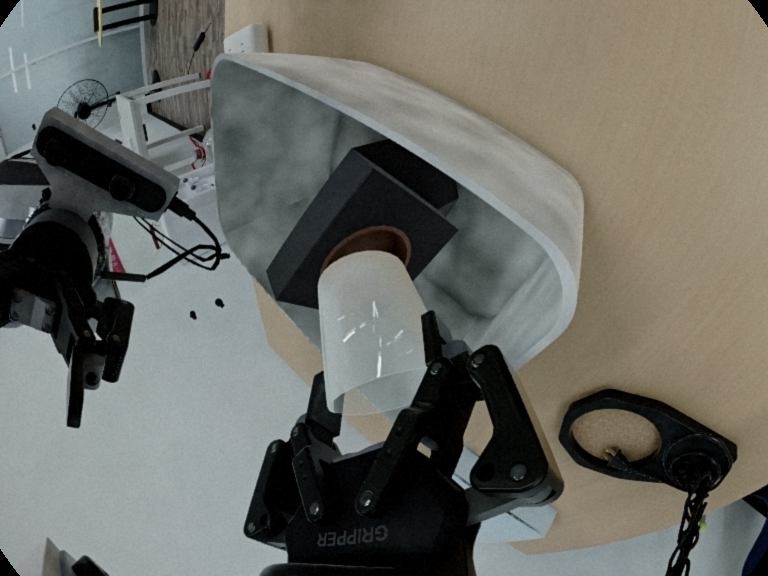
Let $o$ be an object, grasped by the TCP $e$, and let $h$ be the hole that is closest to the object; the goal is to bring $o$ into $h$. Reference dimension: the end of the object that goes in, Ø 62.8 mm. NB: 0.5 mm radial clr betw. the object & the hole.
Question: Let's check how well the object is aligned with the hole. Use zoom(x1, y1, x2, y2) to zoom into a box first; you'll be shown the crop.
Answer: zoom(240, 120, 520, 400)
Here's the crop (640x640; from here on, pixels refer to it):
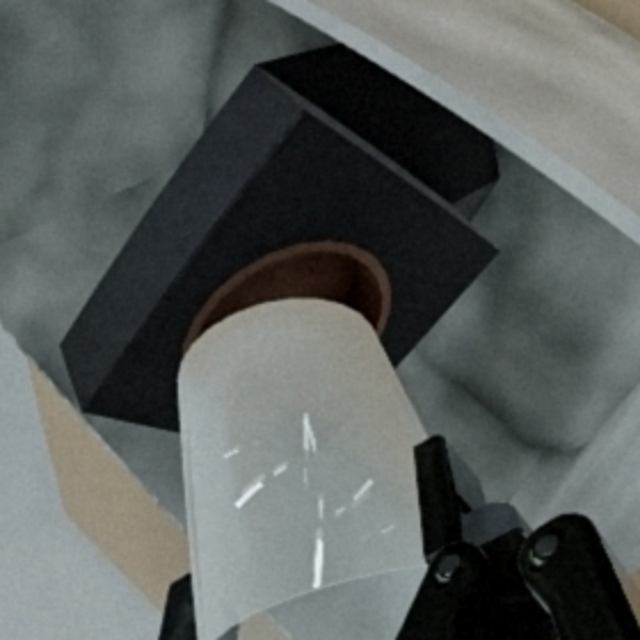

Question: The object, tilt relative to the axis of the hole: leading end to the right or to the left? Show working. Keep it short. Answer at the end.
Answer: Leading end at (279, 369)
50 mm back along its center line: (320, 519)
If it were straight, that would be at (360, 498)
The difference has a component of 45.8 px to the left
At about 3.87 px/mm, that's 45.8 / 3.87 = 11.8 mm
Its back end leans asin(11.8 / 50) = 14° that way, so its leading end points to the right
So: right

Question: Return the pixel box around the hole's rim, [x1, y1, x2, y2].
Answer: [191, 250, 382, 413]

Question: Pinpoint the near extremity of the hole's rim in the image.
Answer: (250, 273)

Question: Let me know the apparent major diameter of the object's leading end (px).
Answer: 203 px

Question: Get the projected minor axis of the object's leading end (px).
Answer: 122 px

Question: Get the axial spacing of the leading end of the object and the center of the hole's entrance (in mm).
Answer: 9.2 mm

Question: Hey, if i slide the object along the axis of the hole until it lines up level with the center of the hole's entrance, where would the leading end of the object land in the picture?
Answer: (266, 348)
